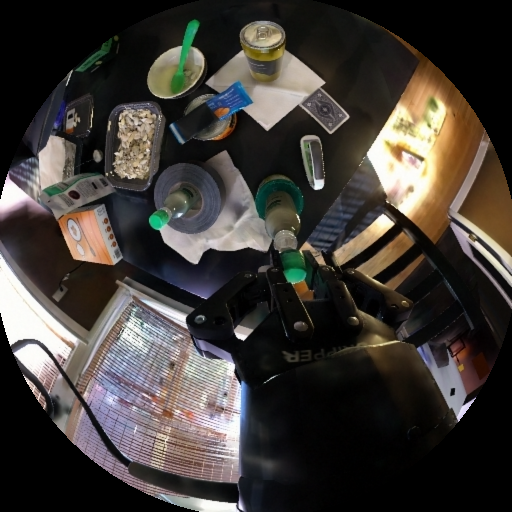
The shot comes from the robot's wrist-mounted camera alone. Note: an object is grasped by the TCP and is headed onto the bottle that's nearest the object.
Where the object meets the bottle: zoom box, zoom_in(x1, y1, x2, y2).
zoom_in(240, 200, 340, 300)
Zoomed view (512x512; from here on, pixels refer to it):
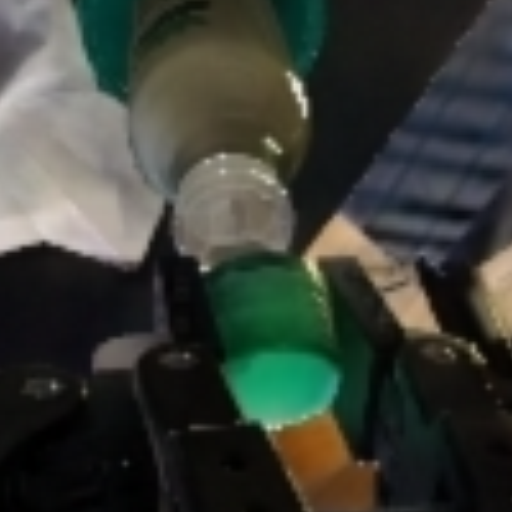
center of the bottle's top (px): (240, 277)
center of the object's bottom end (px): (258, 297)
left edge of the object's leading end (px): (189, 307)
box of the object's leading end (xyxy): [189, 250, 326, 339]
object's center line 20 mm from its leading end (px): (271, 388)
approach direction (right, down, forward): [0.07, -0.57, 0.82]
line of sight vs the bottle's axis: 34.8 degrees
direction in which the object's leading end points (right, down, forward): [0.00, -0.76, 0.65]
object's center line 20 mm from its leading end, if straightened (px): (268, 368)
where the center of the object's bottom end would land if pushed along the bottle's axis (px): (253, 267)
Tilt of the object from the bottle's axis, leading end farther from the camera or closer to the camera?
closer
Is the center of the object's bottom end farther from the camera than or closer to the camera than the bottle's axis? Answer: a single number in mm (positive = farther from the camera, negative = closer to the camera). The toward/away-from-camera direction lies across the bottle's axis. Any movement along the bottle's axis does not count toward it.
-1.7
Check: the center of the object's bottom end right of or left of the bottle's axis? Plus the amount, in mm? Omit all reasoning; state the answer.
right, 2.8 mm
